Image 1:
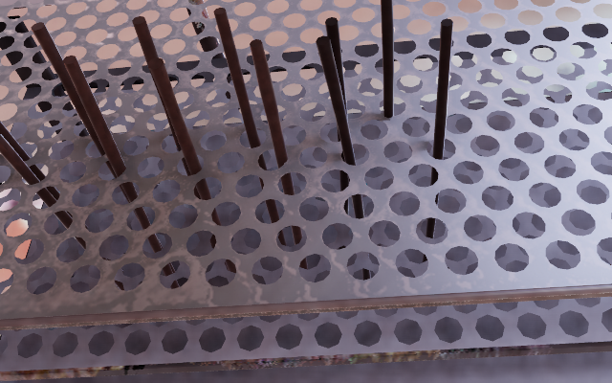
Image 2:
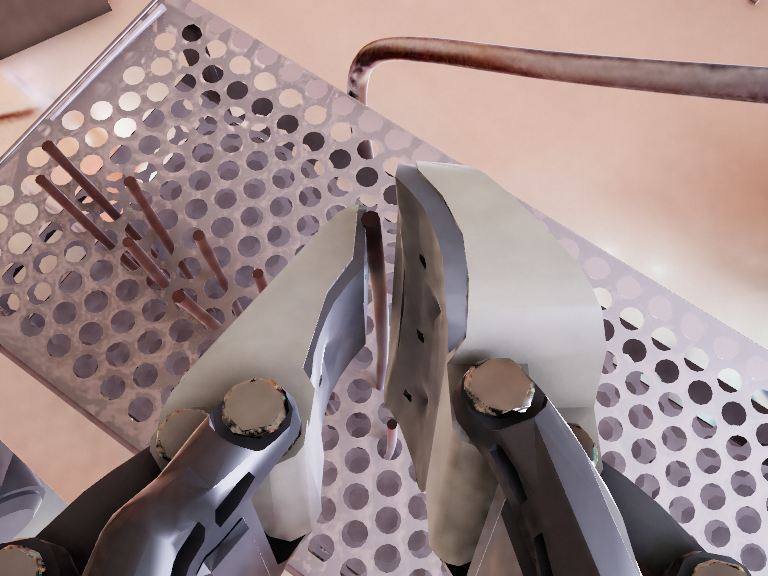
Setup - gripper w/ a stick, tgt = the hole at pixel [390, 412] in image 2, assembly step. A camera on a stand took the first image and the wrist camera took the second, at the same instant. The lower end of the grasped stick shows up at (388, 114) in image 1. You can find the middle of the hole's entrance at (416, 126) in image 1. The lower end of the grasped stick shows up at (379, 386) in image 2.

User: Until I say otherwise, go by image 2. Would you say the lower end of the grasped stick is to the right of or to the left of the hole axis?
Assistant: left

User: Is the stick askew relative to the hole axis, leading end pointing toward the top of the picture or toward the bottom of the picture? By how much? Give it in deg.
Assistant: down, 3.4°

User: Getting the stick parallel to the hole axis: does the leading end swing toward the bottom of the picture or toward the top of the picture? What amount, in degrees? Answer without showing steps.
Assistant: up, 3.4°

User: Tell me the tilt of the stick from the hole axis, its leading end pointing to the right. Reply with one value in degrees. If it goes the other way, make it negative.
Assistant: 0.8

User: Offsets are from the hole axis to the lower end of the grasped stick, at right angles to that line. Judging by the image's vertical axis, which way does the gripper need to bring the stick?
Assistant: Down

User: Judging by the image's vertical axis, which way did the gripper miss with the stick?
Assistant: Up
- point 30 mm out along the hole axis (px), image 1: (420, 44)
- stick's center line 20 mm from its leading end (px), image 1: (385, 60)
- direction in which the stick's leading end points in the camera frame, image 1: [0.16, 0.63, 0.76]
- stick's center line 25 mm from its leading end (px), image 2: (378, 366)
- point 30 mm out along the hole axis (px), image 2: (391, 397)
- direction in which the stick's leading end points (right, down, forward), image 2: [0.01, 0.36, 0.93]
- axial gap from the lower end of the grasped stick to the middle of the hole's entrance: 1 mm
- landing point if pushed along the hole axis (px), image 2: (379, 386)
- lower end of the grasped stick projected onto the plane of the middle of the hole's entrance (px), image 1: (388, 116)
